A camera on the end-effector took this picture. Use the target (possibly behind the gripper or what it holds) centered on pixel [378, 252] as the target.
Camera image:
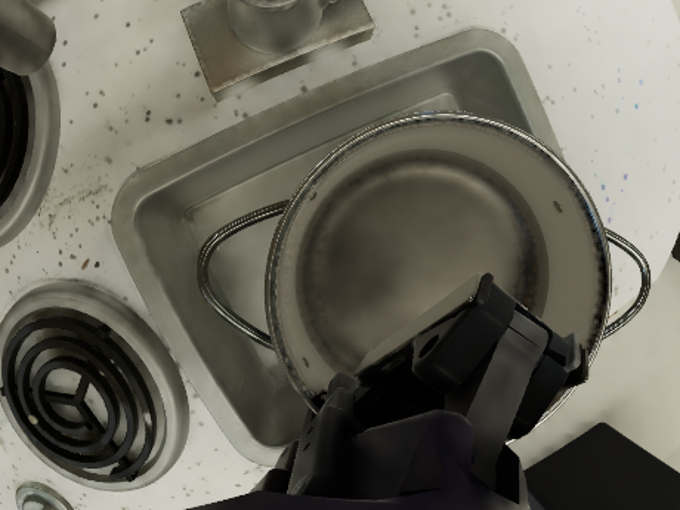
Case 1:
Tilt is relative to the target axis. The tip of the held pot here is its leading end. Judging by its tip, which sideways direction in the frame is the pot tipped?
Right
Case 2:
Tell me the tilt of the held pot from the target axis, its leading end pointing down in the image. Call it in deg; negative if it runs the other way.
5
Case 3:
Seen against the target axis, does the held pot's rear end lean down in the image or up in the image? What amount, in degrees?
up, 5°
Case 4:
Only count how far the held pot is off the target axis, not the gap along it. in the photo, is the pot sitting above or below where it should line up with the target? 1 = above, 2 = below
2
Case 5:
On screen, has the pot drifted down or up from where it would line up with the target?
Down
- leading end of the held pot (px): (422, 277)
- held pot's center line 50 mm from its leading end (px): (447, 291)
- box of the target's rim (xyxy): [125, 43, 588, 454]
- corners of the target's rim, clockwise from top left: (125, 207), (494, 43), (588, 279), (265, 454)
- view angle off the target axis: 13°
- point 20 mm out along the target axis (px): (385, 257)
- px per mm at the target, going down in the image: 1.9
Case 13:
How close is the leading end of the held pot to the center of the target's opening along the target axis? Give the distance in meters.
Can't tell exactly from nearly end-on: roughly 0.0150 to 0.0390 m. A side view would settle it.
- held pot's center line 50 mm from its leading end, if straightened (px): (459, 301)
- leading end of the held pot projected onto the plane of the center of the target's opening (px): (408, 267)
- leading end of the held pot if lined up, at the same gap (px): (389, 260)
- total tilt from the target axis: 7°
